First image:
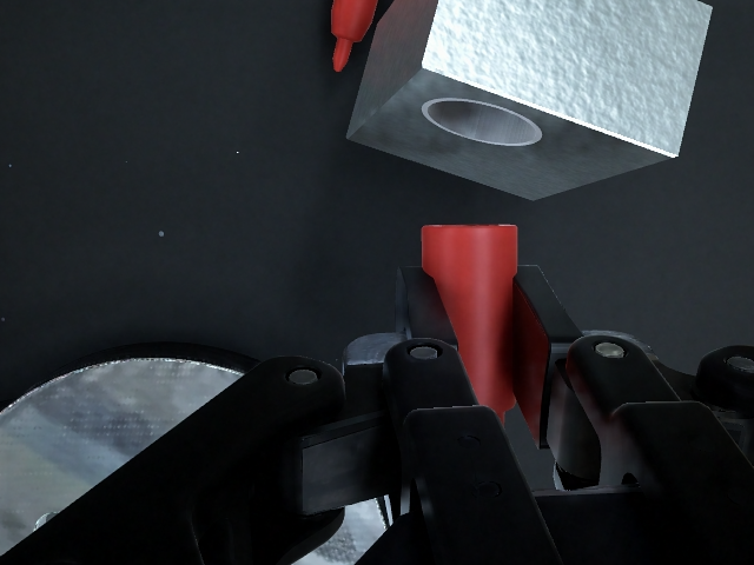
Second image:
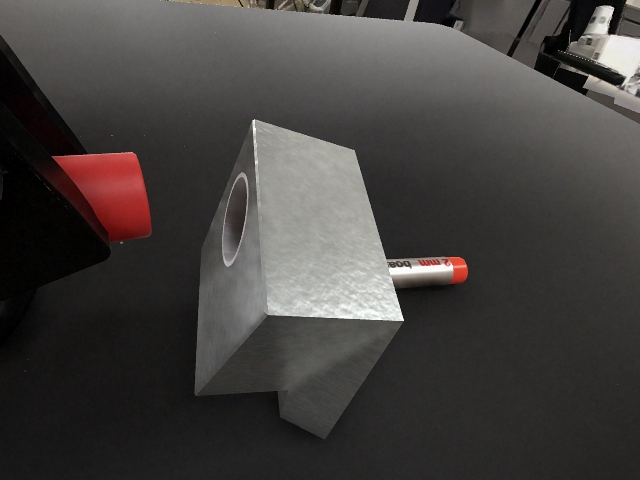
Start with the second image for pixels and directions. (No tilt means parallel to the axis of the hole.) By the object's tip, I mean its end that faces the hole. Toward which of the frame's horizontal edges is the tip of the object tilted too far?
Toward the top edge
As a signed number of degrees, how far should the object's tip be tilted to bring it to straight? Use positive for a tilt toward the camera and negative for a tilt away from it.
+5.9°
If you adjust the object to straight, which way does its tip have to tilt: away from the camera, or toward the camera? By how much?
Toward the camera, 5.9 degrees
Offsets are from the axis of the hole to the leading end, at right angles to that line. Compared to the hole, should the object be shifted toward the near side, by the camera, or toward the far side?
Toward the far side, 4.7 mm.
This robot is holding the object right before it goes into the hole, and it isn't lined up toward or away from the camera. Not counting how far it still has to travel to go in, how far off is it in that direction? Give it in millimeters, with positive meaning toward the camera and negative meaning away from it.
+4.7 mm
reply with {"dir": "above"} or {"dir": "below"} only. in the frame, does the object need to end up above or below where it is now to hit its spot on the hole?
{"dir": "below"}
